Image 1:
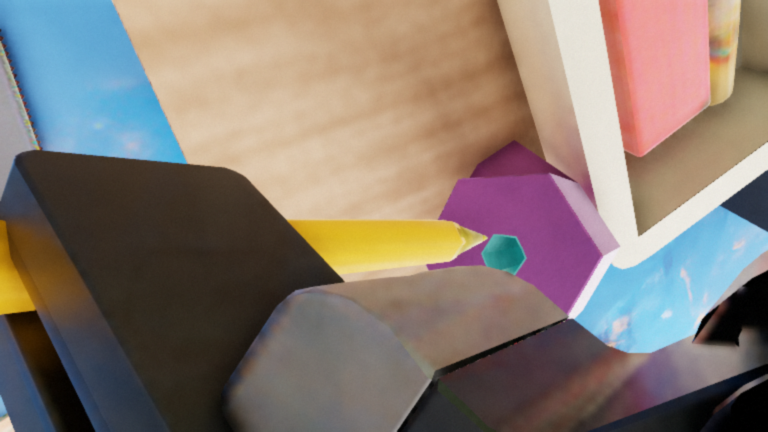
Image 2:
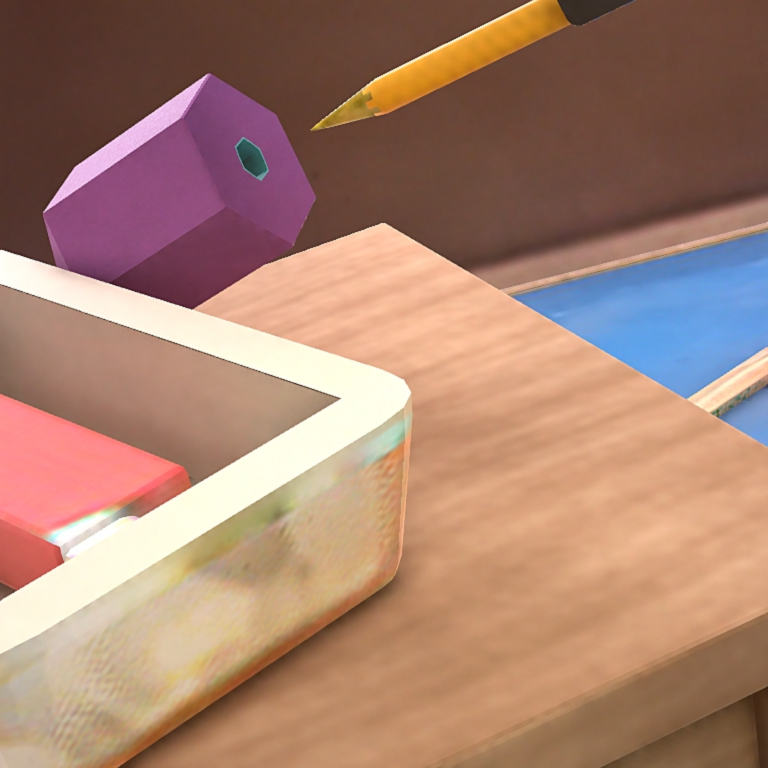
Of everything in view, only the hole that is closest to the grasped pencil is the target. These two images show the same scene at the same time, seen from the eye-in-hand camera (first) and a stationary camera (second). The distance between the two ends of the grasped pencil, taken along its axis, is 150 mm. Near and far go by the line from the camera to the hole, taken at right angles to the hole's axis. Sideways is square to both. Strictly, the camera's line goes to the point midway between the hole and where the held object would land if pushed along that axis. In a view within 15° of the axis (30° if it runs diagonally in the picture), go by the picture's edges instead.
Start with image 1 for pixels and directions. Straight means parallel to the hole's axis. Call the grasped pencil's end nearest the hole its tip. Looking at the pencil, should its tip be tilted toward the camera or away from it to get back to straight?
away

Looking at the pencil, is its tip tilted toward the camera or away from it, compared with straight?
toward

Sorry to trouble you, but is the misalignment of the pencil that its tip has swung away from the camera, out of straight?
No

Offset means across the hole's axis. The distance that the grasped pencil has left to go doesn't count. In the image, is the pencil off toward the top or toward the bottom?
Top

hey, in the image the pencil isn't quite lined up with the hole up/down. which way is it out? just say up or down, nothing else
up

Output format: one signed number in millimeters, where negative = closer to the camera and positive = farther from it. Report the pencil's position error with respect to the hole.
-3.0

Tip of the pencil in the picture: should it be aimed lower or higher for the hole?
higher

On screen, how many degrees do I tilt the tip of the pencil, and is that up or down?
2°, up
